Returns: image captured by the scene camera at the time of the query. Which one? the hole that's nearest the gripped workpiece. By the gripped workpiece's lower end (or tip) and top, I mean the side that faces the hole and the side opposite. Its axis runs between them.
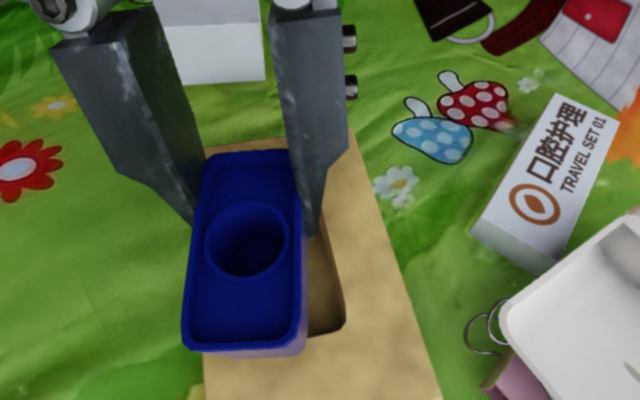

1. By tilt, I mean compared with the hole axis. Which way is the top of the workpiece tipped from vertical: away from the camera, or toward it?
toward
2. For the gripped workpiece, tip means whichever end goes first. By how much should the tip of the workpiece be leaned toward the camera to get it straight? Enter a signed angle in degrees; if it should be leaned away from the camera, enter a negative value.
2°
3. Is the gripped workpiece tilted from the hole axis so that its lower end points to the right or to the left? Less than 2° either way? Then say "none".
right
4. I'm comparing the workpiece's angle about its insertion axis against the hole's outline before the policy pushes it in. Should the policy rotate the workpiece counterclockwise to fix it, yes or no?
Yes.
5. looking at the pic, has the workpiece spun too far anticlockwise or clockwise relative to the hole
clockwise
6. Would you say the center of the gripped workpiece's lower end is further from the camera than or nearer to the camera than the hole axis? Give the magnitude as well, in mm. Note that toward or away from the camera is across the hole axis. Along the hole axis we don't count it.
5 mm nearer
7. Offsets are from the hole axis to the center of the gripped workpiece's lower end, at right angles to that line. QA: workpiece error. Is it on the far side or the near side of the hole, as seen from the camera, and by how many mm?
Near side, 5 mm
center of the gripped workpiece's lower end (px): (266, 270)
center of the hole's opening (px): (287, 254)
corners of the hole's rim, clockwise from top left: (233, 192), (314, 179), (351, 328), (252, 350)
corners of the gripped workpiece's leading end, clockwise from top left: (232, 201), (306, 196), (309, 356), (218, 360)
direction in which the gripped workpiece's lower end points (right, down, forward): [0.08, 0.47, 0.88]
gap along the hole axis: 3 mm
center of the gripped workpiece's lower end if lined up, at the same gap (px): (286, 249)
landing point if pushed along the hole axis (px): (267, 274)
